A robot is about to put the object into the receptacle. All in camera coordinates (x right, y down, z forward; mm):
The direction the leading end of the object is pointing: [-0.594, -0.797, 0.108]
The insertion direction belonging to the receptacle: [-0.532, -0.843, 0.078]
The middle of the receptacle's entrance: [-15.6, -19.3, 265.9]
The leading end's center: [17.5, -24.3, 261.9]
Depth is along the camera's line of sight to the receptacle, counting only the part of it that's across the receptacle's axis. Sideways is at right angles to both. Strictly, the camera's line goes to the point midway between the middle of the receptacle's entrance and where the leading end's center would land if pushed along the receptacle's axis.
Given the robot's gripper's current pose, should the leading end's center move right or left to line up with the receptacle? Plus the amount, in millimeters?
left, 31 mm
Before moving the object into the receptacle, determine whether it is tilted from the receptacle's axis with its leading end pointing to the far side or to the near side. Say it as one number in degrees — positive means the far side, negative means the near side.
2
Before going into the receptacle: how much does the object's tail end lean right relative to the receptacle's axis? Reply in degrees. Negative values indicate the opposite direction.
4
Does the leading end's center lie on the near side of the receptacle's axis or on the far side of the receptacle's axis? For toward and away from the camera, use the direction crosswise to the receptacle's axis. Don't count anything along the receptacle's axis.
near side
